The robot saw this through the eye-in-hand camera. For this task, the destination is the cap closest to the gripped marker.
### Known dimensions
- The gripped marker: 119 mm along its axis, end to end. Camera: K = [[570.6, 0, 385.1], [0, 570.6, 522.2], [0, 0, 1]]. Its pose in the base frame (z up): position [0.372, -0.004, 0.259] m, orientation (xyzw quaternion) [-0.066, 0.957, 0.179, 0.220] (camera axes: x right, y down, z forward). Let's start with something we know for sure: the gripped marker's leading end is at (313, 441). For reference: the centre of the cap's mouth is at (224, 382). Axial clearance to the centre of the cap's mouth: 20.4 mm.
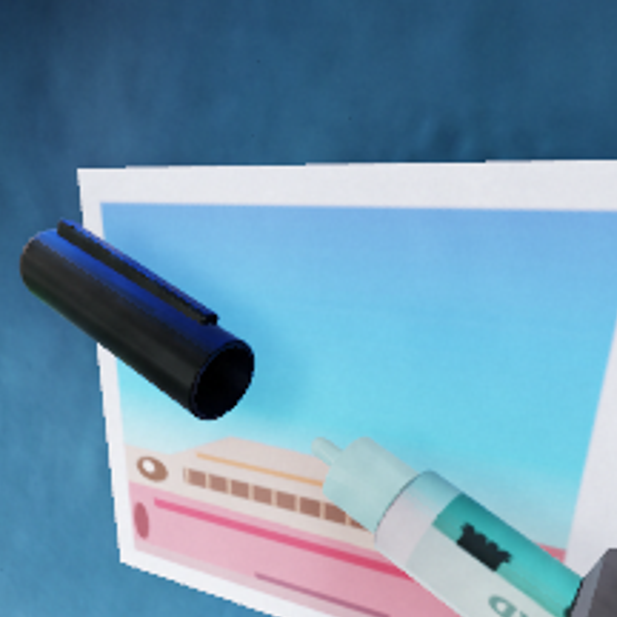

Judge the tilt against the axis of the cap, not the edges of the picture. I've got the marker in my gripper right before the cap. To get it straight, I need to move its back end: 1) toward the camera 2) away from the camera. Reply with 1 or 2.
2
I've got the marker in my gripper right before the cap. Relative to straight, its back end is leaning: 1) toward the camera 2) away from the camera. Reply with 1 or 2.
1
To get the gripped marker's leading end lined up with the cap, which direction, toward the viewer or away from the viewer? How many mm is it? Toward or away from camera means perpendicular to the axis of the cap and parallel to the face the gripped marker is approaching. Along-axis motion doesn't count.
0.2 mm toward
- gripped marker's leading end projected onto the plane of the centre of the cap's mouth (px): (225, 381)
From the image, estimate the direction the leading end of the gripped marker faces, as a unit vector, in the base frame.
[0.91, -0.42, -0.05]
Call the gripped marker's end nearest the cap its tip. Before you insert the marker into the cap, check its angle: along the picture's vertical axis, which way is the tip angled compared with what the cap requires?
Up
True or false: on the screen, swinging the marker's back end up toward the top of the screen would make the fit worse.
False
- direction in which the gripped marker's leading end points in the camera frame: [-0.77, -0.59, 0.25]
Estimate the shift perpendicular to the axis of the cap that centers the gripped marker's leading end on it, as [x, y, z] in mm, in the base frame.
[0.0, 0.1, 0.3]
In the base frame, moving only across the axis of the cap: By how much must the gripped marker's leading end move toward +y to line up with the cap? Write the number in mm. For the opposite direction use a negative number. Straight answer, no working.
0.1
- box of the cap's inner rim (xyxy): [195, 347, 251, 416]
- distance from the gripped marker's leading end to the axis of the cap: 0.4 mm
